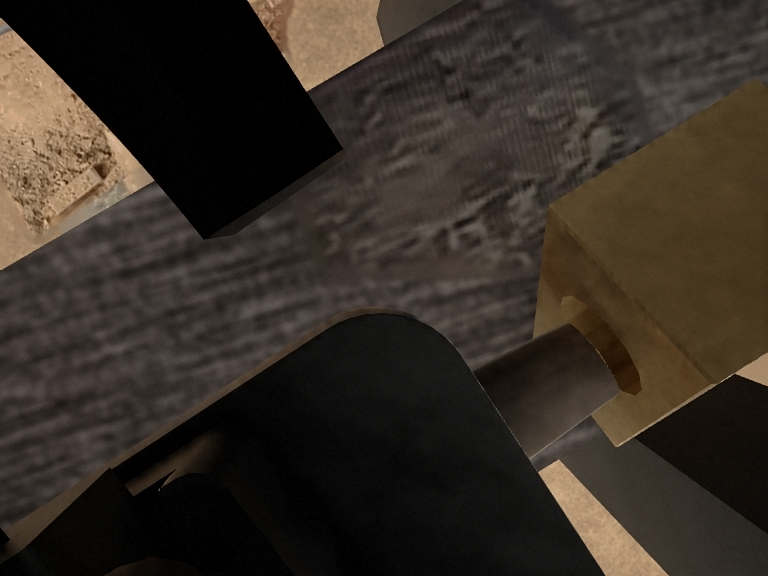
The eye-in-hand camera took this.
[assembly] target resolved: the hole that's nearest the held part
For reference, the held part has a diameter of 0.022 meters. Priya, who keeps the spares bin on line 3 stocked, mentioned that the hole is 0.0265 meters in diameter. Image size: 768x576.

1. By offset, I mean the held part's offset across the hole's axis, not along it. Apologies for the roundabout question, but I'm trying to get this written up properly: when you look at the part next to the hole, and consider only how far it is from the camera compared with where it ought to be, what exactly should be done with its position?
Move it farther from the camera

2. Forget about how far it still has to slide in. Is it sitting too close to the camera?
Yes

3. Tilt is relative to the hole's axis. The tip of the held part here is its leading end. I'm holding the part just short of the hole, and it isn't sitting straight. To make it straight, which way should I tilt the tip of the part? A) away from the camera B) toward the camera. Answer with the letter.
A

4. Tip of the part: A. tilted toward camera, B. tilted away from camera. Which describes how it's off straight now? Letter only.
A

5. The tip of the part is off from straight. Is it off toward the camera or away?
toward

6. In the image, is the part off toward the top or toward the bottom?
Bottom

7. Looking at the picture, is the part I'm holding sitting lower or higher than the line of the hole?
lower

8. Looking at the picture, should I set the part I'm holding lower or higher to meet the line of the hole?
higher
